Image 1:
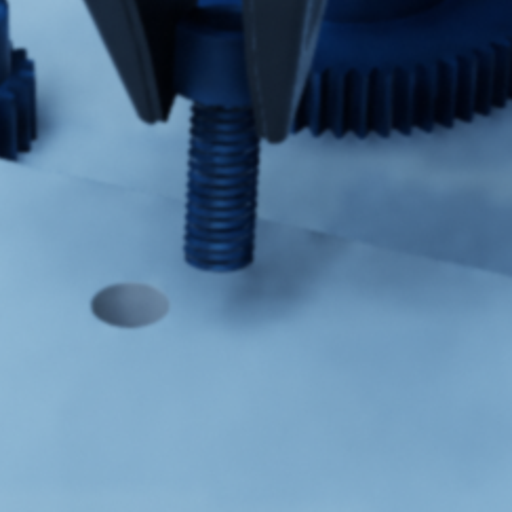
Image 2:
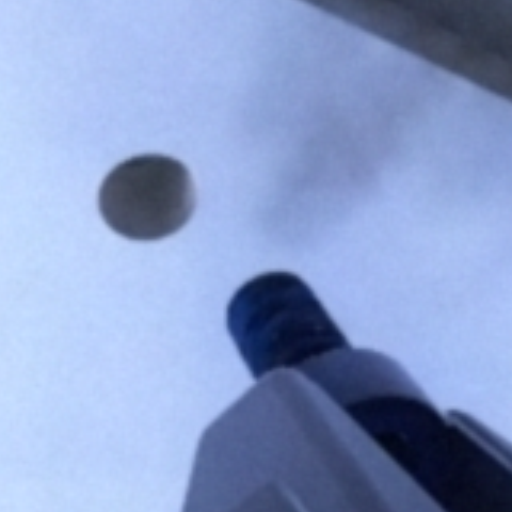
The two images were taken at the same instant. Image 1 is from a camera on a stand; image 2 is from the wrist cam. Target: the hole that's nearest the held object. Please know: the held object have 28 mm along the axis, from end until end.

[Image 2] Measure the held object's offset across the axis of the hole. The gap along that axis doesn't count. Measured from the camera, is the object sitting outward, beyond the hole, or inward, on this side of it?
Outward
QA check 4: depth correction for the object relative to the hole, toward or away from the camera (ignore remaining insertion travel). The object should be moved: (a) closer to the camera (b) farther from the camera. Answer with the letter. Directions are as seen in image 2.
a
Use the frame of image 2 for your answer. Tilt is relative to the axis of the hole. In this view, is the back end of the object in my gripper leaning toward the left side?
No
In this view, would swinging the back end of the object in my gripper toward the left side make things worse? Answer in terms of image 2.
No
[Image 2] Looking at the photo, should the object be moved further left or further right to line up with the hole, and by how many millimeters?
Further left, 7.7 mm
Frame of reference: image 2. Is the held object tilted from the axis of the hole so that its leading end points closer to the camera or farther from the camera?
farther
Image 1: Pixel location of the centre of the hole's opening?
(130,303)
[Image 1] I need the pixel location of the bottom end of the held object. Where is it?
(218,258)
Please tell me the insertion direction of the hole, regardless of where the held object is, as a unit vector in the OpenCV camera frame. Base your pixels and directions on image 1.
[-0.01, 0.84, 0.55]
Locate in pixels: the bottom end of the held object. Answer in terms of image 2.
(269,310)
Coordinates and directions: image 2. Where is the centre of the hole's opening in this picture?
(149,198)
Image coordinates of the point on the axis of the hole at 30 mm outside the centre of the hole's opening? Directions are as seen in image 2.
(196,416)
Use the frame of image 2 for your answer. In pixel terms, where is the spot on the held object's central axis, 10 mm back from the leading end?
(301,361)
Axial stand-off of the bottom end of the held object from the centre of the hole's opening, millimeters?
9.9 mm
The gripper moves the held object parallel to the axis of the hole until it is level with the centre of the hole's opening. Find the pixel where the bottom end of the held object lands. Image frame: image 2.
(249,248)
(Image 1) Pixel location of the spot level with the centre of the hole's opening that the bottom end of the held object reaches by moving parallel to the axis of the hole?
(217,329)
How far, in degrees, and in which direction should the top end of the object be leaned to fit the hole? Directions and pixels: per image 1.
2° to the left
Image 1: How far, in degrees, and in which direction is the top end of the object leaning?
2° to the right
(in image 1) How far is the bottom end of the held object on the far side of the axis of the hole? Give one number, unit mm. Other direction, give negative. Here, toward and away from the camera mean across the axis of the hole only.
-5.1
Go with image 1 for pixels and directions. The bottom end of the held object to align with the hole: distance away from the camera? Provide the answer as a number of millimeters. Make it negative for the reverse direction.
5.1
